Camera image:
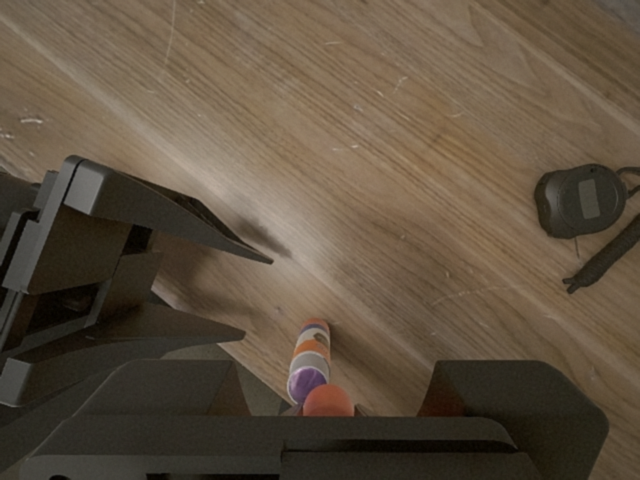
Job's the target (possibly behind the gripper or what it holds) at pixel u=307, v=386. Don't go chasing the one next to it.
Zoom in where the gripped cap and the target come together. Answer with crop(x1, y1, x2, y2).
crop(260, 330, 400, 470)
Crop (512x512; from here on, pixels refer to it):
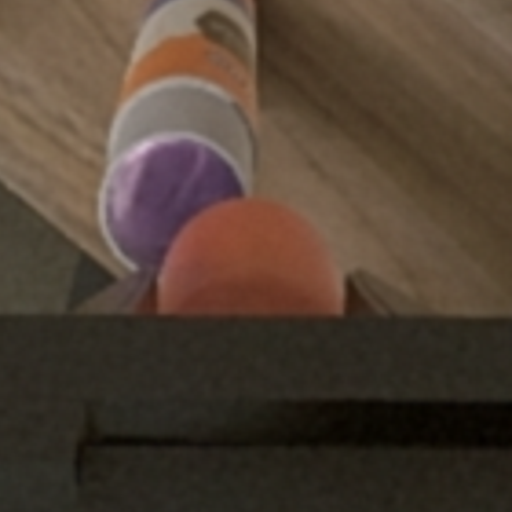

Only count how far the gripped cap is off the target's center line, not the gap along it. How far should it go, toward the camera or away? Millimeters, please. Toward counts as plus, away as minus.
+6.4 mm

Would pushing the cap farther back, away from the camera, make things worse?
Yes

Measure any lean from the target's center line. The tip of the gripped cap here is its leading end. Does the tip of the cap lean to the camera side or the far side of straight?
It leans to the far side, by 7°.

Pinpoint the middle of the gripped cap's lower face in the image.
[249, 291]

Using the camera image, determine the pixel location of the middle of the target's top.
[175, 208]

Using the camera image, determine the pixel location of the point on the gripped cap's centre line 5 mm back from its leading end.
[249, 308]

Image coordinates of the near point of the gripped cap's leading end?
[254, 197]

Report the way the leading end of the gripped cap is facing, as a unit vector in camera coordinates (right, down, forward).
[0.02, 0.10, 0.99]

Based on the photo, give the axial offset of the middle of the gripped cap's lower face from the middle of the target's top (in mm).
9.8 mm

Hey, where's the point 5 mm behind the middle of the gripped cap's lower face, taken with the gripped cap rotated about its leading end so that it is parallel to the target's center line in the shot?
[249, 312]

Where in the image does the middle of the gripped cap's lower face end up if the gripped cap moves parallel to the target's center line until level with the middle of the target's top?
[249, 253]

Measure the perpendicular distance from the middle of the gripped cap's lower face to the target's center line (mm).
13.9 mm
